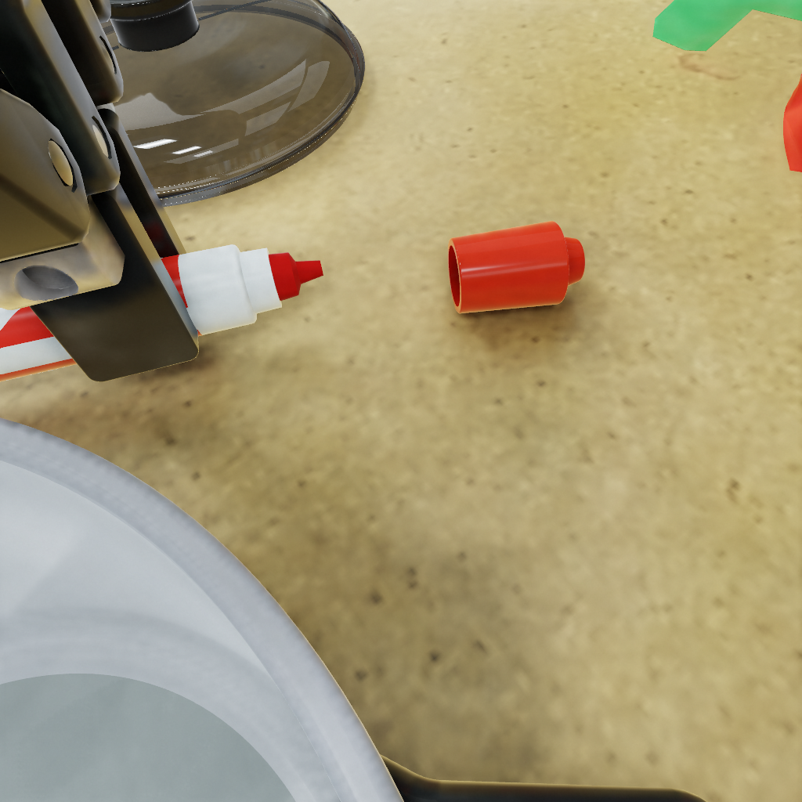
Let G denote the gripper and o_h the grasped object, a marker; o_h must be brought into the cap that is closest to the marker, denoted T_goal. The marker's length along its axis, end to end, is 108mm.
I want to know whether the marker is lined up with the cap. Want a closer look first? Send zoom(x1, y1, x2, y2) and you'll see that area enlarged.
zoom(110, 110, 510, 510)
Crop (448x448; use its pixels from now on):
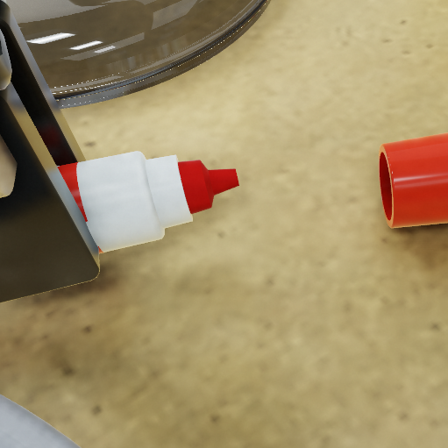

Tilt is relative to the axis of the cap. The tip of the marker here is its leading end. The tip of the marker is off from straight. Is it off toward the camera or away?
away

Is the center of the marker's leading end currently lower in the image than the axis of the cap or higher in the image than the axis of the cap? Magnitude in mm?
higher, 5.4 mm

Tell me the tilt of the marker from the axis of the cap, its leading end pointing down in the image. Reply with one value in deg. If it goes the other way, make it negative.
-5

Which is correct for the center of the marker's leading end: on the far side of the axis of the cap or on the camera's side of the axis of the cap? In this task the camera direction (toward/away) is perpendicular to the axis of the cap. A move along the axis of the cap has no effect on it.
camera's side
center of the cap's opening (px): (385, 186)
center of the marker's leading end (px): (237, 177)
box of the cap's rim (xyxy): [379, 152, 392, 220]
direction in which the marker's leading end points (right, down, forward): [0.97, -0.23, 0.11]
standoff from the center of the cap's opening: 28.2 mm
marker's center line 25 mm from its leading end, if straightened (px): (103, 194)
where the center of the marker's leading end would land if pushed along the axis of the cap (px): (385, 157)
